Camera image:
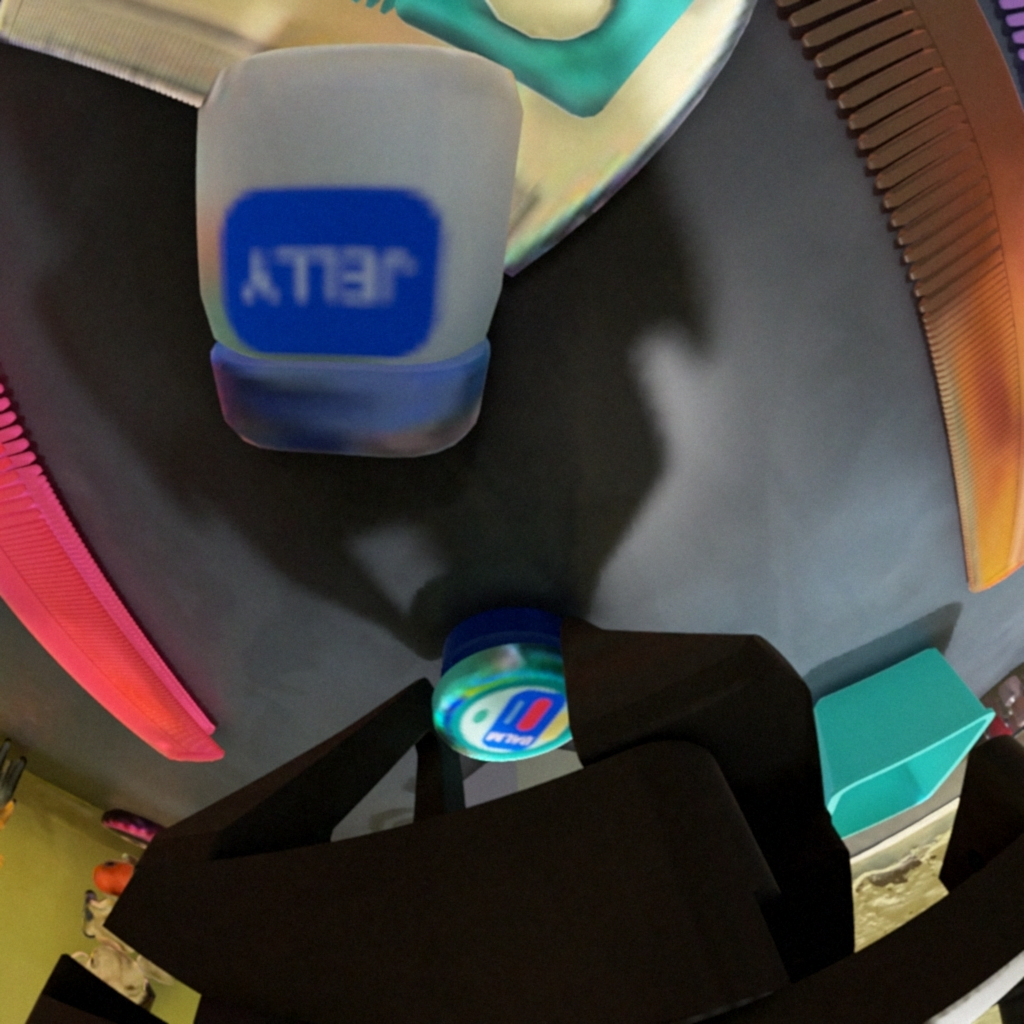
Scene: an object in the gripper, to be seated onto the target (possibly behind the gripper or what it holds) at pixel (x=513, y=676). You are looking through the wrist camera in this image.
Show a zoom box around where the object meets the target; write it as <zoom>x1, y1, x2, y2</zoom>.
<zoom>360, 530, 650, 820</zoom>
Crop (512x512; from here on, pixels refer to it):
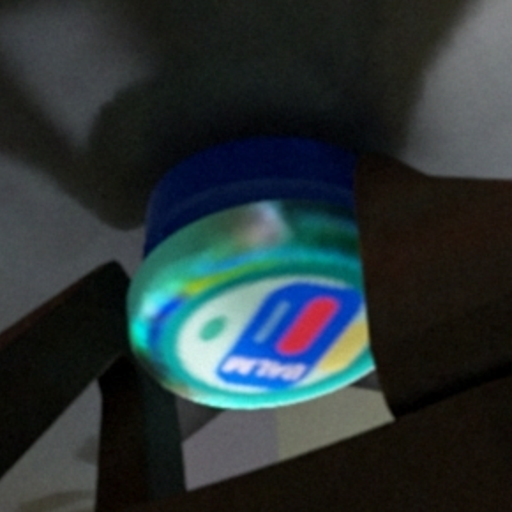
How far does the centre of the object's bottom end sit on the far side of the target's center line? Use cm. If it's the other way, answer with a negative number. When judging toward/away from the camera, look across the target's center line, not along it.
-0.16
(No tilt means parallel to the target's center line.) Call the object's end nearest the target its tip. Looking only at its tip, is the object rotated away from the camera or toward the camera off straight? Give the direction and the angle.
Away from the camera, 5°
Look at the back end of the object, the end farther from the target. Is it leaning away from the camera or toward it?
Toward it
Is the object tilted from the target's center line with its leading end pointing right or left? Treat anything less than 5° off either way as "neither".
Left
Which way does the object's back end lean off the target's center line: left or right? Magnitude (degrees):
7° right
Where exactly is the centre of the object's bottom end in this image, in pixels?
(269, 297)
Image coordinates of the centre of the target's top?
(271, 258)
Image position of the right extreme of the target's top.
(401, 250)
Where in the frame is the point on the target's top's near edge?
(267, 177)
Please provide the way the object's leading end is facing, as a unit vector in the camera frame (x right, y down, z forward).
[-0.15, -0.52, 0.84]
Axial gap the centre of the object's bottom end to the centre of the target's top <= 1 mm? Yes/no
No
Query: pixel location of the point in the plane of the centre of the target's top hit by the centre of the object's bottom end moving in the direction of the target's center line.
(267, 252)
